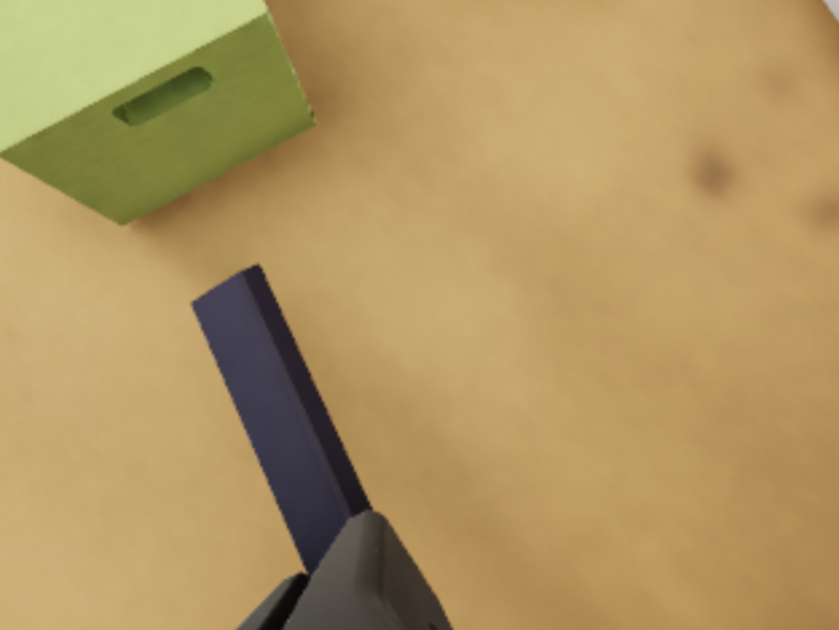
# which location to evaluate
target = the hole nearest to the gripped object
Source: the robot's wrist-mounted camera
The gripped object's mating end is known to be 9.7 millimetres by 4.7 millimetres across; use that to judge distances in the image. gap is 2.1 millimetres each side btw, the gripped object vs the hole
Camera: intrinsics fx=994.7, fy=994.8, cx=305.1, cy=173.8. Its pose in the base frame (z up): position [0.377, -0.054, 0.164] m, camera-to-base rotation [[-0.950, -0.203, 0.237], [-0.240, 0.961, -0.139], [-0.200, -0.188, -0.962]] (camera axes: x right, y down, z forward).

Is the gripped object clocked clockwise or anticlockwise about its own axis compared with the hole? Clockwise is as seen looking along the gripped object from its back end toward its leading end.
Anticlockwise

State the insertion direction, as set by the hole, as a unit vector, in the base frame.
[0.66, -0.75, 0.00]

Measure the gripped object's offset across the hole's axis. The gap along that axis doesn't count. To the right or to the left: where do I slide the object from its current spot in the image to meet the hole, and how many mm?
To the right, 3 mm

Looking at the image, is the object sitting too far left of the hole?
Yes

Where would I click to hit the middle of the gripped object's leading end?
[223, 281]

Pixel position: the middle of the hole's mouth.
[165, 97]

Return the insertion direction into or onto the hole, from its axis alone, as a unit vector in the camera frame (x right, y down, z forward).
[-0.44, -0.86, 0.26]

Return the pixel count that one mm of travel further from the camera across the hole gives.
2.9

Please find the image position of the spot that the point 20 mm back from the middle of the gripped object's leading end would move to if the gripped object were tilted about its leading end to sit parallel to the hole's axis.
[295, 432]

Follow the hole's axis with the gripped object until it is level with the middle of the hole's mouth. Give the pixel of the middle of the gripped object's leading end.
[137, 100]
